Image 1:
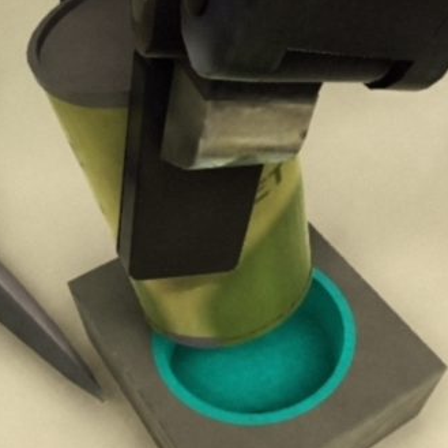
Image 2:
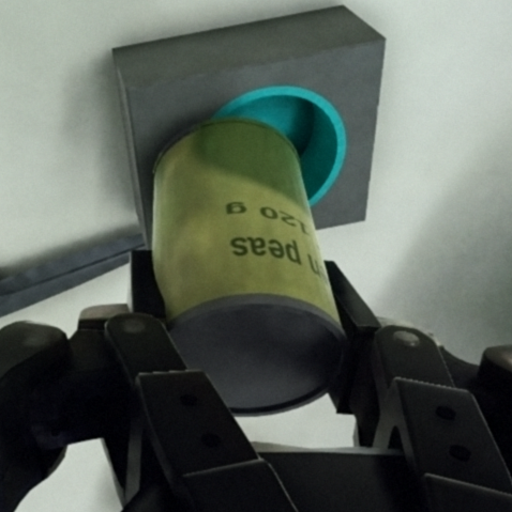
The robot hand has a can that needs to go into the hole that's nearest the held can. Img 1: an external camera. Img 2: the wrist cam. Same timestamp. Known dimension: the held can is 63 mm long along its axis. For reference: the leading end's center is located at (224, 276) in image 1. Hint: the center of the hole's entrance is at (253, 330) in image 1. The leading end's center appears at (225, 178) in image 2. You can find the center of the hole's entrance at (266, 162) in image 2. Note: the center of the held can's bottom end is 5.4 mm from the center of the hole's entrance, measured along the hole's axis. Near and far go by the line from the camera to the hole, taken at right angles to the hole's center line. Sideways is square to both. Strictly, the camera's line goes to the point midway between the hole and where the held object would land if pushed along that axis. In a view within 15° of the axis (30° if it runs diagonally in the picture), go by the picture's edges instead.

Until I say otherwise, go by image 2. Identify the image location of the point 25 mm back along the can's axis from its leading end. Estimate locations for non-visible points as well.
(234, 241)
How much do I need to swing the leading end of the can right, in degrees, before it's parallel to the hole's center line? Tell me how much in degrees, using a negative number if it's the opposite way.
-12
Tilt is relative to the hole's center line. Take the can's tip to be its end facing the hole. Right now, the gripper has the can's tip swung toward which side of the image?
Right
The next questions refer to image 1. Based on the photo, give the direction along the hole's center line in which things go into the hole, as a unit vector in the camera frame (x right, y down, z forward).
[0.00, 0.51, 0.86]
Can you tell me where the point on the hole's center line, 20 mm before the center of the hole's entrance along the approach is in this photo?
(256, 280)
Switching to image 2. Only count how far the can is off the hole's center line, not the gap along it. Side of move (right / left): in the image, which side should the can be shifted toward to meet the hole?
Right
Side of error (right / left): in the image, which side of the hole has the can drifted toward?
Left
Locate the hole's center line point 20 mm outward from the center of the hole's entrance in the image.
(290, 201)
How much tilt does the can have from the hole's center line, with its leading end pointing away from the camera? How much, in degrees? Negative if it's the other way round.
-1
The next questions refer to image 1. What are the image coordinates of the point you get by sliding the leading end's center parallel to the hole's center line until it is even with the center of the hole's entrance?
(225, 289)
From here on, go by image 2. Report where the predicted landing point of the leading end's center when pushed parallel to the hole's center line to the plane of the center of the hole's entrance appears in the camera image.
(220, 168)
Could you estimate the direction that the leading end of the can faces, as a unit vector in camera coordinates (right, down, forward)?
[0.04, -0.67, 0.74]
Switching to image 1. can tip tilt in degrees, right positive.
11
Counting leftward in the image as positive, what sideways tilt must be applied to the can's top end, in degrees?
-11°
